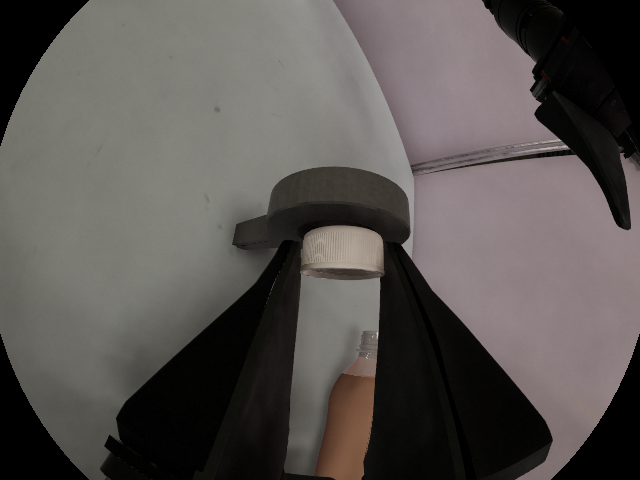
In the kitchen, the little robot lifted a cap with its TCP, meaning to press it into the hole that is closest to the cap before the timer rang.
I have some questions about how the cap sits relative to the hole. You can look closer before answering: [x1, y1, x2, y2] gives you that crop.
[240, 150, 420, 330]
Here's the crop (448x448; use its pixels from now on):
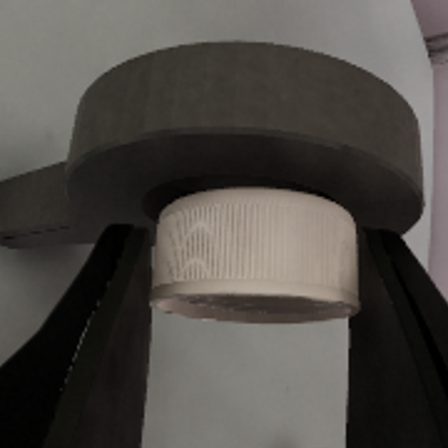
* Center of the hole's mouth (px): (242, 215)
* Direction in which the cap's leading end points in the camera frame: [0.06, -0.96, 0.28]
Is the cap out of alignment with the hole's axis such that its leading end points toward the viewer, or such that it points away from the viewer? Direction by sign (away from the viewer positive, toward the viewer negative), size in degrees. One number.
-2
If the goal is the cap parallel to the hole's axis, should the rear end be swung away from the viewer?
No
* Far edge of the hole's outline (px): (241, 244)
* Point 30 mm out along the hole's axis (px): (227, 408)
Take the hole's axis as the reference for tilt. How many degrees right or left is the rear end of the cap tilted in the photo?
2° right.
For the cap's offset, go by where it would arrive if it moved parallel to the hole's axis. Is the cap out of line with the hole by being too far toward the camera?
Yes
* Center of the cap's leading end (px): (257, 218)
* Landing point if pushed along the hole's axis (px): (257, 206)
